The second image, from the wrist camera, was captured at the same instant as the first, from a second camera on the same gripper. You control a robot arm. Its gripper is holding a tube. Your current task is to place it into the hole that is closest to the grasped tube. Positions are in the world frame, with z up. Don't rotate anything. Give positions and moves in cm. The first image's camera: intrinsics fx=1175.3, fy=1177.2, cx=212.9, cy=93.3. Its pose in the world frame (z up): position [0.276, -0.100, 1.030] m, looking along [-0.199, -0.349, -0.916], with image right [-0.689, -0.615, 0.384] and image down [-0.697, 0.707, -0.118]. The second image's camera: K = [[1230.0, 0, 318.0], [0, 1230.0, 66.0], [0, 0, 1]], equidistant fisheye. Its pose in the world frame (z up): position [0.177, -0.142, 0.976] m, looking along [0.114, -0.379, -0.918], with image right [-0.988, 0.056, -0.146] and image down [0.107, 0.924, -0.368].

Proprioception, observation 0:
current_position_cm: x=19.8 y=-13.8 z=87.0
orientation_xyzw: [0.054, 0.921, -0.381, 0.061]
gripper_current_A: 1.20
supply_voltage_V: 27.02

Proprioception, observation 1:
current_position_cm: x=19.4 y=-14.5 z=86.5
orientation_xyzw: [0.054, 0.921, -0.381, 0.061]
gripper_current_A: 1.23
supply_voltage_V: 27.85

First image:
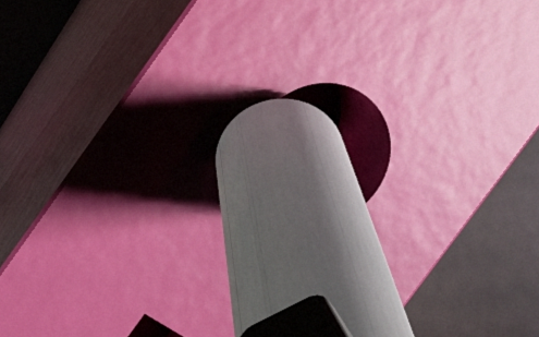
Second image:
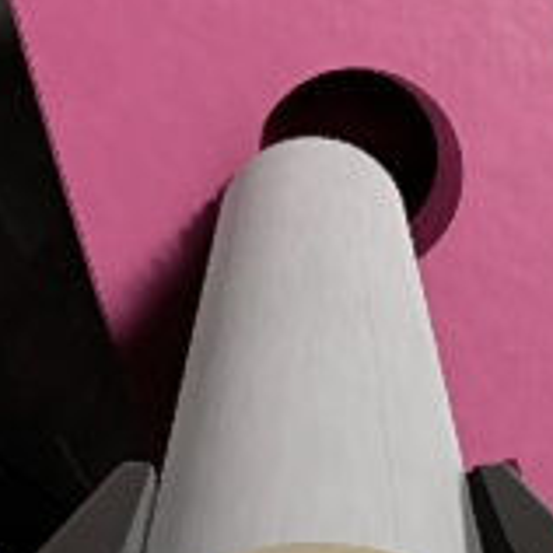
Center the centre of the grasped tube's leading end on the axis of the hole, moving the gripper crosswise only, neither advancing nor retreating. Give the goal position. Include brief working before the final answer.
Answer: Now at x=19.4 y=-14.5 z=86.5
Move by x=-0.8 y=-0.7 z=0.2
x: 19.4 - 0.8 = 18.6
y: -14.5 - 0.7 = -15.2
z: 86.5 + 0.2 = 86.7
So: x=18.6 y=-15.2 z=86.7
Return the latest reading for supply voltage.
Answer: 27.85 V
